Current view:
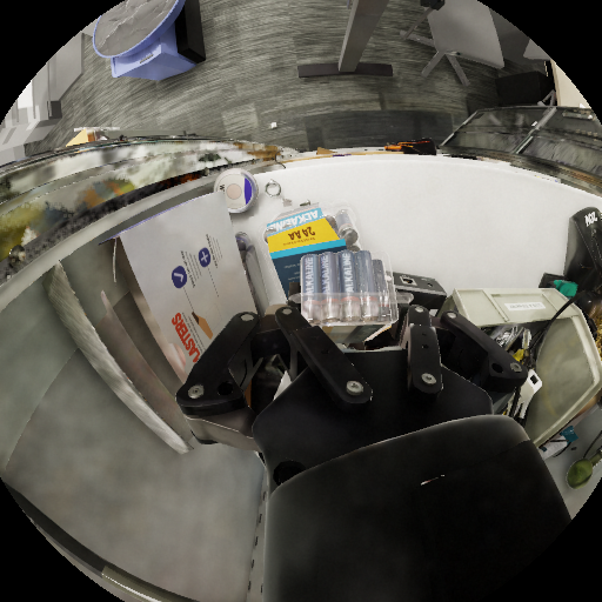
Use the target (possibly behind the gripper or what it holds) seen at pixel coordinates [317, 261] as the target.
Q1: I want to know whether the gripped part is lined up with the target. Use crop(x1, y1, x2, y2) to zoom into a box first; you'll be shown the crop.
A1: crop(240, 180, 460, 400)
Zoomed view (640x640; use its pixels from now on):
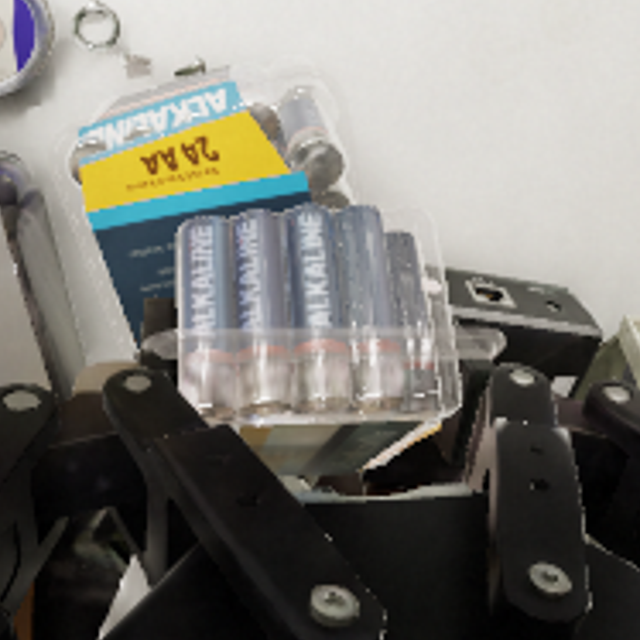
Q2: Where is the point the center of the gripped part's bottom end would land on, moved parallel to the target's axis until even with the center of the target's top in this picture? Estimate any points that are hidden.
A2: (285, 229)
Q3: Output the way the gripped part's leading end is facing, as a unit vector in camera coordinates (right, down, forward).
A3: [-0.01, -0.94, 0.33]
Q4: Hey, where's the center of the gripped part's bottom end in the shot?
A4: (292, 271)
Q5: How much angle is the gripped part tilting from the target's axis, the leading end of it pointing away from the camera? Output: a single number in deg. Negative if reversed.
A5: -36
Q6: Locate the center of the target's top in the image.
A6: (225, 238)
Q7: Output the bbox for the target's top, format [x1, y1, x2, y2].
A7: [59, 84, 372, 366]
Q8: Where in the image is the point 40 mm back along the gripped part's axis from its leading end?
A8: (302, 434)
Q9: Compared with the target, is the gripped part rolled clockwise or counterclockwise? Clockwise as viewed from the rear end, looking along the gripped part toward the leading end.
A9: Clockwise
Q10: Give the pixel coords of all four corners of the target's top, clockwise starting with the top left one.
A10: (59, 151), (329, 84), (372, 320), (140, 366)
